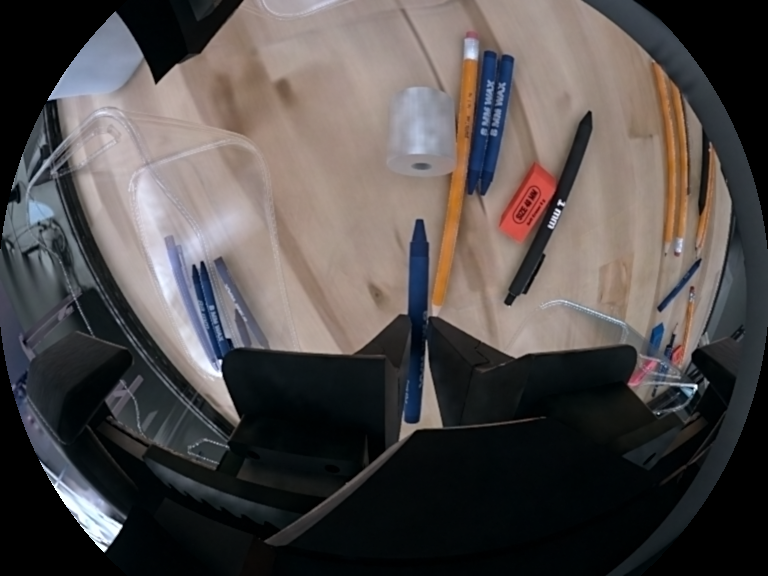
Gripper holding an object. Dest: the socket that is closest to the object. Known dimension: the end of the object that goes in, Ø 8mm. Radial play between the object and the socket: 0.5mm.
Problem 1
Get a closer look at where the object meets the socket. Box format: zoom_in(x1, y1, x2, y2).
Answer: zoom_in(310, 110, 510, 310)
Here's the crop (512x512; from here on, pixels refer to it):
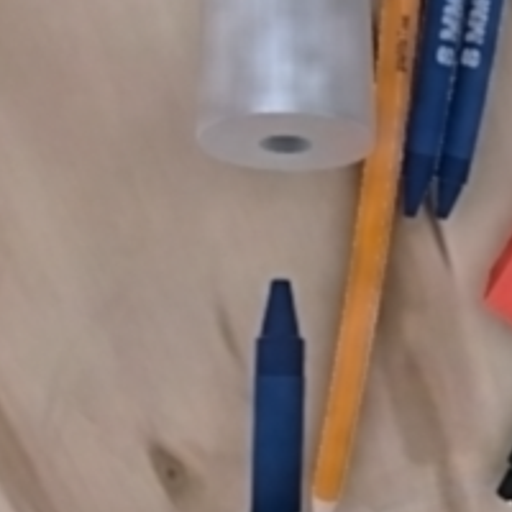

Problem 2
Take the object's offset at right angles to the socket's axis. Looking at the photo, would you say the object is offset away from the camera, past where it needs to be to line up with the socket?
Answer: No

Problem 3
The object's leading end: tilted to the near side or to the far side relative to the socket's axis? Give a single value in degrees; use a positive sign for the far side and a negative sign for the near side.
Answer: 0

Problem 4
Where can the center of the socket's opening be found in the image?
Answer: (286, 144)

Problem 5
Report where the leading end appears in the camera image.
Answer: (280, 278)

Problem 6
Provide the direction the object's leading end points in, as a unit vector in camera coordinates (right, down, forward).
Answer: [0.01, -0.99, -0.12]

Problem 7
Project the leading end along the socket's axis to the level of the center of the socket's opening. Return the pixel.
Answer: (282, 140)

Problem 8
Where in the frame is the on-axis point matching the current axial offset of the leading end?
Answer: (283, 280)

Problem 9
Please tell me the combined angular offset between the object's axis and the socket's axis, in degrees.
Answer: 1
